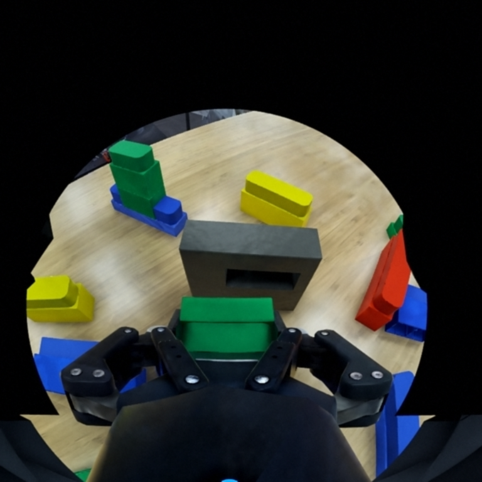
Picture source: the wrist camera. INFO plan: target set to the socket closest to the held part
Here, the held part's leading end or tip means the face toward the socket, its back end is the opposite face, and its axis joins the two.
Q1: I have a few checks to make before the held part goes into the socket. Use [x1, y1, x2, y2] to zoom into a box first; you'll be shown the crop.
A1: [80, 180, 350, 450]
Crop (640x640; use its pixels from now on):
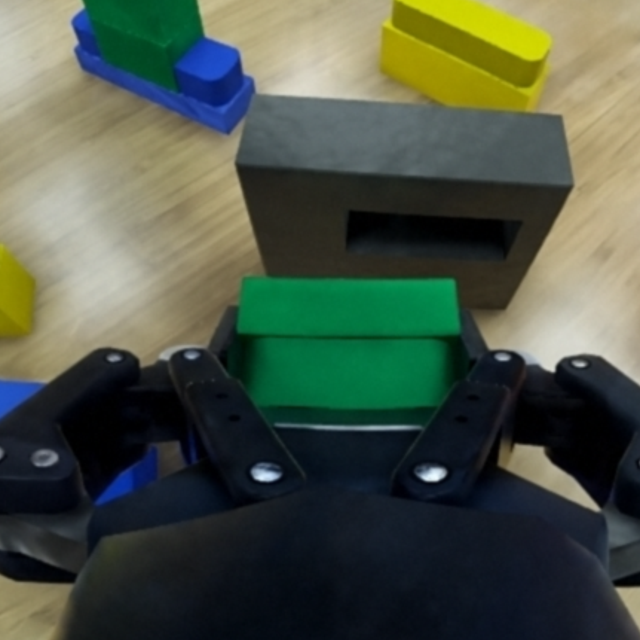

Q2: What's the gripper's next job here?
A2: Tilt the held part's back end 4° left and 6° away from the camera, pivoting on its leading end. Shift the held part 26.5 mm right and 18.9 mm away from the camera. Then guide it straight in.

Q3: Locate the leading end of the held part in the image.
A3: [348, 304]

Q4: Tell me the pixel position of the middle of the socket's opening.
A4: [430, 238]

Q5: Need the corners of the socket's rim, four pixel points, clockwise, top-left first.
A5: [344, 209], [523, 220], [504, 261], [345, 252]

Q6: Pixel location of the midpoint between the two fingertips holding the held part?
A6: [348, 334]

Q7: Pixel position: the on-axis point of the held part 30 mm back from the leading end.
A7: [348, 393]

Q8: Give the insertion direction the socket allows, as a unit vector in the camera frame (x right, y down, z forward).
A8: [0.05, -0.78, 0.62]

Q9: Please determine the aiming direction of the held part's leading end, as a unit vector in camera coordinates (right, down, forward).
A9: [-0.03, -0.71, 0.71]

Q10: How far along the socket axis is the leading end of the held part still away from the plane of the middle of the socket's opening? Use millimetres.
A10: 36.3 mm

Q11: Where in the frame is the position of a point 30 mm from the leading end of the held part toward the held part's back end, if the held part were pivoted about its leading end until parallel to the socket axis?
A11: [340, 396]

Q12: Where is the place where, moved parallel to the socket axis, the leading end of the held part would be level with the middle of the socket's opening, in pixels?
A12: [357, 207]
